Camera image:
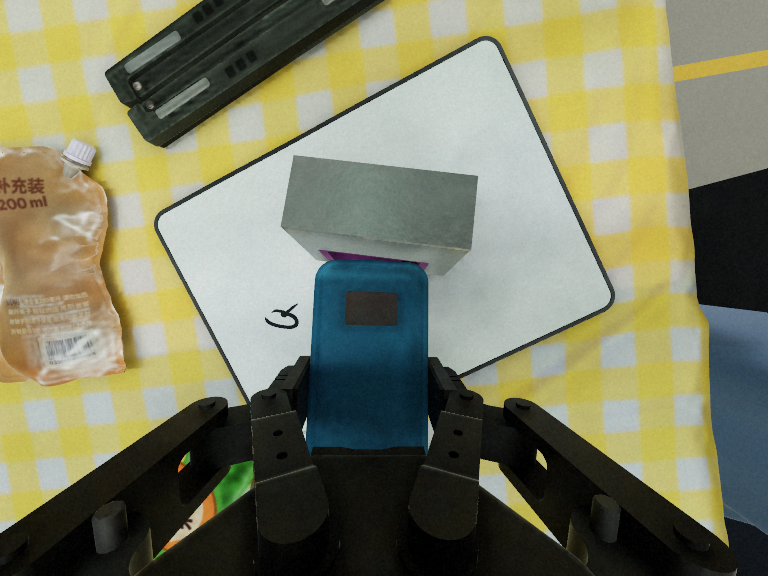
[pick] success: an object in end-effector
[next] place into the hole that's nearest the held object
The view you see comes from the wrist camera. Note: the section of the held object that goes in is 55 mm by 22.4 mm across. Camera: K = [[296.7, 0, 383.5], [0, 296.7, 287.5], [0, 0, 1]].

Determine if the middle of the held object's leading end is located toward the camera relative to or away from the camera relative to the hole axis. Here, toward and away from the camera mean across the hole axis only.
Toward

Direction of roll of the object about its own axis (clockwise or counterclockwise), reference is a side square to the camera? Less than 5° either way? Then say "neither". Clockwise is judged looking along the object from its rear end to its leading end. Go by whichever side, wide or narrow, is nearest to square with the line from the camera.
neither

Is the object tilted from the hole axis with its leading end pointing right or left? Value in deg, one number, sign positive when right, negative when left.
-6

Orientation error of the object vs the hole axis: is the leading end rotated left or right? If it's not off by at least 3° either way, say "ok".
Left

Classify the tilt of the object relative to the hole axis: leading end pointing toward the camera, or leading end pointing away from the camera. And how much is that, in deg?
1° away

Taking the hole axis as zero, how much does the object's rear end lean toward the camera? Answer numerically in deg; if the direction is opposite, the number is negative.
1

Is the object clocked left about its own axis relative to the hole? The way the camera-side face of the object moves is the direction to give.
No
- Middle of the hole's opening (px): (374, 261)
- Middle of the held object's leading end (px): (372, 264)
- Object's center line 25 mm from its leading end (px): (371, 312)
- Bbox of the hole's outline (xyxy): [327, 251, 419, 270]
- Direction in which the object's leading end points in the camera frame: [0.02, -0.99, 0.14]
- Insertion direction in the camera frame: [0.13, -0.98, 0.13]
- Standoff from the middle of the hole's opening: 8.8 mm
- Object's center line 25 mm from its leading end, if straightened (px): (365, 312)
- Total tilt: 6°
